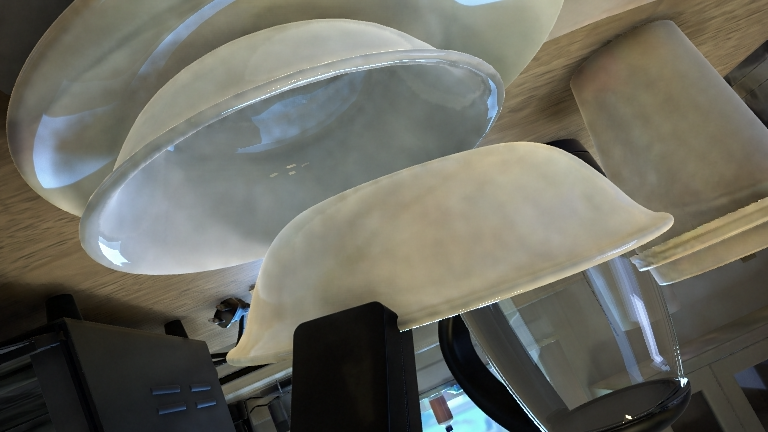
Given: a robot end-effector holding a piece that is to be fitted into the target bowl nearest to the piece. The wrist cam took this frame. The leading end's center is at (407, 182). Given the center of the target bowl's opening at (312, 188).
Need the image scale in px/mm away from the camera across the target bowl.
1.0

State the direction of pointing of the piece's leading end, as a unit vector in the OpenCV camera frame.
[-0.31, -0.95, 0.07]

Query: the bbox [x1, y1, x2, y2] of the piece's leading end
[289, 137, 526, 221]

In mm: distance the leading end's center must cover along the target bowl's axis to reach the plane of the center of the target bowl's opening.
11.5 mm

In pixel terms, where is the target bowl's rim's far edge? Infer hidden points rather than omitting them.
(342, 228)

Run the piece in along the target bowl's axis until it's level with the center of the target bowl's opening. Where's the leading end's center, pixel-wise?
(393, 152)

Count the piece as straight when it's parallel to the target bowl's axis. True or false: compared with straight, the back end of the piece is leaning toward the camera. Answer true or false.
false

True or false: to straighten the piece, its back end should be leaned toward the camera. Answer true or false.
true
